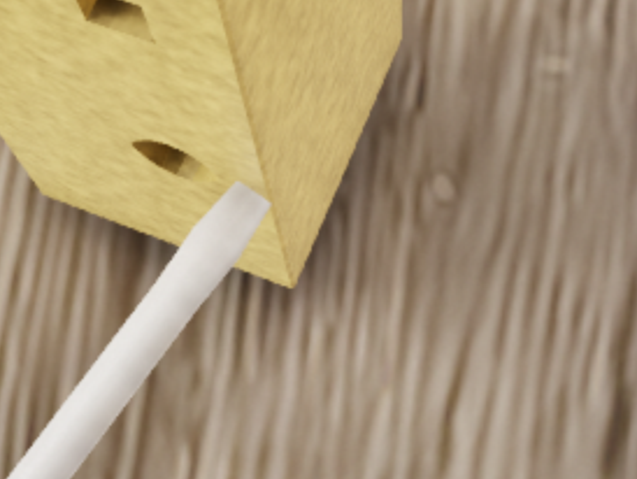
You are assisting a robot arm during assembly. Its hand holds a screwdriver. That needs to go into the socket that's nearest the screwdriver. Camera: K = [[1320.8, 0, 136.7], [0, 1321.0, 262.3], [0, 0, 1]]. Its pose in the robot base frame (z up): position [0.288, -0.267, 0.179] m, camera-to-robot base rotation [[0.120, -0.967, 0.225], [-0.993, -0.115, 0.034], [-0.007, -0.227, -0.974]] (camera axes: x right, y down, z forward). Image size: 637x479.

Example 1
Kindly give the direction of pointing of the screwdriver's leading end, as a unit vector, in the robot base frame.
[0.87, -0.50, 0.01]
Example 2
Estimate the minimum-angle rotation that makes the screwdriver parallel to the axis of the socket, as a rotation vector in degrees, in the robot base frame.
[0, 0, 13]
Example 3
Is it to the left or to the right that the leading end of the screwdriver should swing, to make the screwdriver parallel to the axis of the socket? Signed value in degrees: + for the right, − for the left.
-13
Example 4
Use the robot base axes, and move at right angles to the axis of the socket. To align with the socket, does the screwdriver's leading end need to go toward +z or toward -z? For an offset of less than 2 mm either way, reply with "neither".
-z
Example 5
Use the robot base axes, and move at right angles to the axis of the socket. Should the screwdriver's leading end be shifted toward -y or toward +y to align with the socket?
+y
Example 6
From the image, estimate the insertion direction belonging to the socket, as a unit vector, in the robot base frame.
[0.95, -0.30, 0.00]
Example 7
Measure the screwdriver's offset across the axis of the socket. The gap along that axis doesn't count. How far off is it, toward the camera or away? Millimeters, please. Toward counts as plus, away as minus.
+3.4 mm
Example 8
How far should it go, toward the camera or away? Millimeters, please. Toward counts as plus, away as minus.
-3.4 mm
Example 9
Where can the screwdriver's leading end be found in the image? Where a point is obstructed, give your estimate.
x=254, y=192
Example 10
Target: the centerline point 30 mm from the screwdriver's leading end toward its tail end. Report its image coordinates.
x=84, y=418
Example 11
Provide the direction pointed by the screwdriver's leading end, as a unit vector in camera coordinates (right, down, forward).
[0.60, -0.78, 0.17]
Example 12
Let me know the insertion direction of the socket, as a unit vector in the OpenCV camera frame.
[0.41, -0.89, 0.20]
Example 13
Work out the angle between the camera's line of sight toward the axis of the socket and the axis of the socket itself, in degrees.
74 degrees
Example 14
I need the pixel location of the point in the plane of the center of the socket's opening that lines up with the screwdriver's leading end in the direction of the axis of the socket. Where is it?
x=256, y=188
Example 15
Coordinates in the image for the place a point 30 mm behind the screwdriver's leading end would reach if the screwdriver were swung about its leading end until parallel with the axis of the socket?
x=139, y=450
